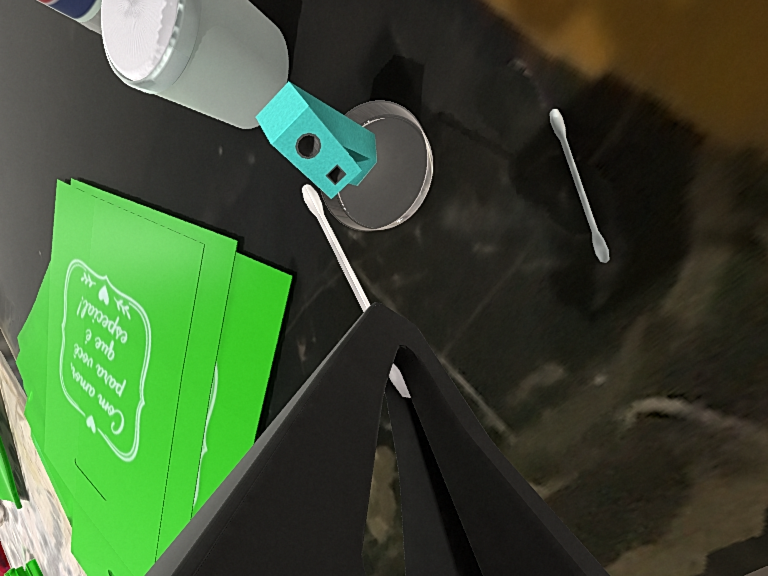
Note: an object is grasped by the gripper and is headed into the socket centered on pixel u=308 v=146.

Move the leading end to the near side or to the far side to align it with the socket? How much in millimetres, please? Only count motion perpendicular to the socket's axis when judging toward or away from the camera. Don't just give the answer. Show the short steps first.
Leading end at (305, 186), socket at (308, 146)
Gap along the axis ≈ 26.4 mm
Pushed straight in, it lands at (283, 149)
Its miss has a component of 10.6 px to the near side
Scale that way ≈ 2.47 px/mm
Offset = 10.6 / 2.47 = 4.3 mm
Final answer: 4.3 mm to the far side
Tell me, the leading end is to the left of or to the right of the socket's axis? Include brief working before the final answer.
Leading end at (305, 186), socket at (308, 146)
Gap along the axis ≈ 26.4 mm
Pushed straight in, it lands at (283, 149)
Its miss has a component of 22.7 px left
Scale that way ≈ 2.53 px/mm
Offset = 22.7 / 2.53 = 9.0 mm
Final answer: Left
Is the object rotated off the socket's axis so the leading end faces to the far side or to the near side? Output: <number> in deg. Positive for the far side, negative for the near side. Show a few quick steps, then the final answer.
Leading end at (305, 186)
50 mm back along its center line: (362, 298)
If it were straight, that would be at (368, 290)
The difference has a component of 3.7 px to the far side
At about 2.07 px/mm, that's 3.7 / 2.07 = 1.8 mm
Its back end leans asin(1.8 / 50) = 2° that way, so its leading end points to the near side
Final answer: -2
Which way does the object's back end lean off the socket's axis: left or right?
Left
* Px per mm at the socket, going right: 2.5
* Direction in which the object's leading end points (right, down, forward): [-0.42, -0.76, 0.50]
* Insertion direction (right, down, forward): [-0.46, -0.71, 0.53]
